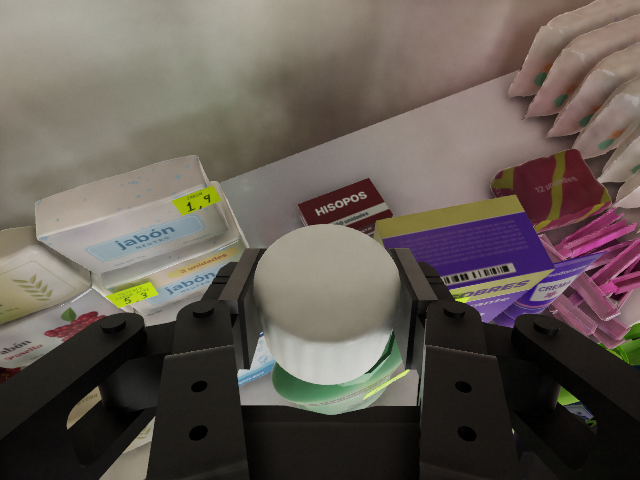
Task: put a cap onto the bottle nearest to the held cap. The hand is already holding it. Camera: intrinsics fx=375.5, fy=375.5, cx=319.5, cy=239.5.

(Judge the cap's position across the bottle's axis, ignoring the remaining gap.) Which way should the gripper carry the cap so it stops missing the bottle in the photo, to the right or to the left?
It should carry it to the right.
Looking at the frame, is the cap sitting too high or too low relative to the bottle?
Too low
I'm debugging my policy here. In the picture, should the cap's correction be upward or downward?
Upward
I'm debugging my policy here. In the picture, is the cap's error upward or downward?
Downward
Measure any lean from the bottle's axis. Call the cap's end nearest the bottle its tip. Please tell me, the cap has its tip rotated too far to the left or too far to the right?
Too far to the left.
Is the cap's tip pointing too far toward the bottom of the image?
Yes
